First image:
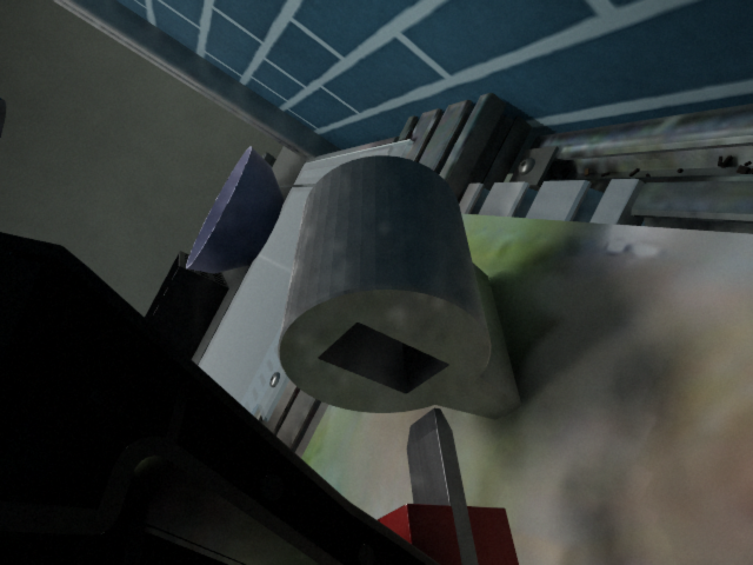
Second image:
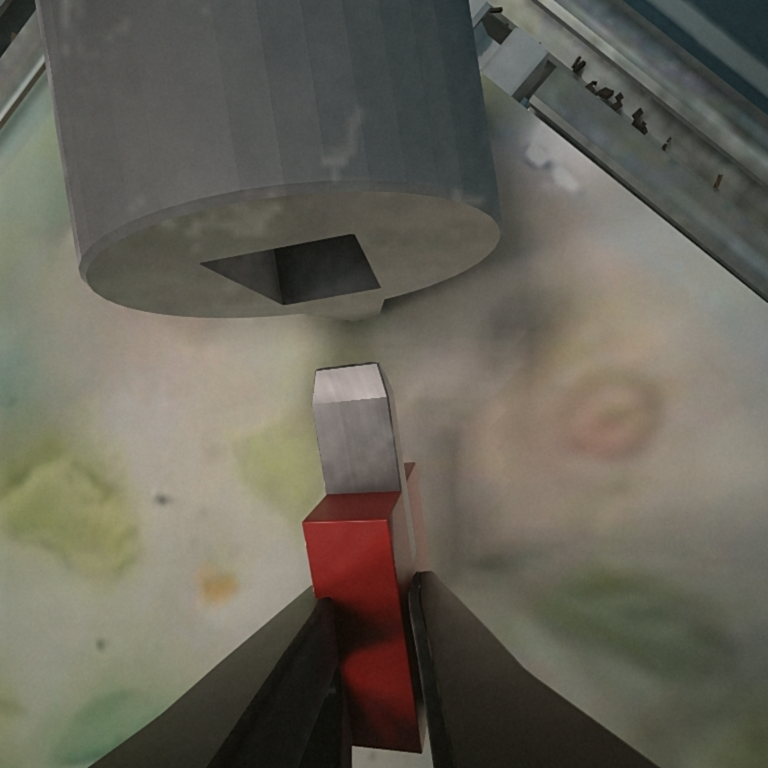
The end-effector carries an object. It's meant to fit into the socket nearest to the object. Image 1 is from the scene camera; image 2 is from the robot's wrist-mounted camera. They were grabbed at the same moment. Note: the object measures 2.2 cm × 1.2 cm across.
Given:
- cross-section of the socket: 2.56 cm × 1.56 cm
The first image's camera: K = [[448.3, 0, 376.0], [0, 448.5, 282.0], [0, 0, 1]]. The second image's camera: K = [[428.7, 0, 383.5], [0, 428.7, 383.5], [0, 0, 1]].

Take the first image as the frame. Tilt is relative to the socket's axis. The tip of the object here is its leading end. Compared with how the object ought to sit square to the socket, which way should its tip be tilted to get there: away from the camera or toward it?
Away from the camera
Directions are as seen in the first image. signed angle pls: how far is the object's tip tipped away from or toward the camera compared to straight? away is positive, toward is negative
-6°
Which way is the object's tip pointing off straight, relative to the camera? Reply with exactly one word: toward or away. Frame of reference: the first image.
toward
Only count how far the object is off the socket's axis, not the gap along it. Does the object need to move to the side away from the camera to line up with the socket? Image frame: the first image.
No
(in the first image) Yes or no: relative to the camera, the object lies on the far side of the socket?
Yes
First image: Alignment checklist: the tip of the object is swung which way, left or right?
left
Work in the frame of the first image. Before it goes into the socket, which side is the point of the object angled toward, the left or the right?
It's angled toward the left.
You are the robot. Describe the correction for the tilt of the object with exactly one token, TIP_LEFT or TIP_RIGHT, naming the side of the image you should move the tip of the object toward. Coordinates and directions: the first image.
TIP_RIGHT
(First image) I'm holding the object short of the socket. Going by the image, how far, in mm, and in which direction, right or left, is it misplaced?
8 mm, right
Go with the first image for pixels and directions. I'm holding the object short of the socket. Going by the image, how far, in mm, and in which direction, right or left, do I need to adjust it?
8 mm, left
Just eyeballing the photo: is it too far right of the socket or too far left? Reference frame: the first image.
It's too far right.
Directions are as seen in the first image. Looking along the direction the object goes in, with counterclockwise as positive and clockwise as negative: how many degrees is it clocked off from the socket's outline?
9°
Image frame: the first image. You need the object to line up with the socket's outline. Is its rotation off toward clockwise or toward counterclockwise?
It's off toward counterclockwise.
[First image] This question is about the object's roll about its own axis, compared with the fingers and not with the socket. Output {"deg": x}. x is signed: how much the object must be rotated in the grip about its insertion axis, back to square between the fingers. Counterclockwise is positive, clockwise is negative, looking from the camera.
{"deg": -13}
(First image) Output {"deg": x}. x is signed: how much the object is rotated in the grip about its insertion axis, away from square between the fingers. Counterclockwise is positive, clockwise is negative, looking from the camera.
{"deg": 13}
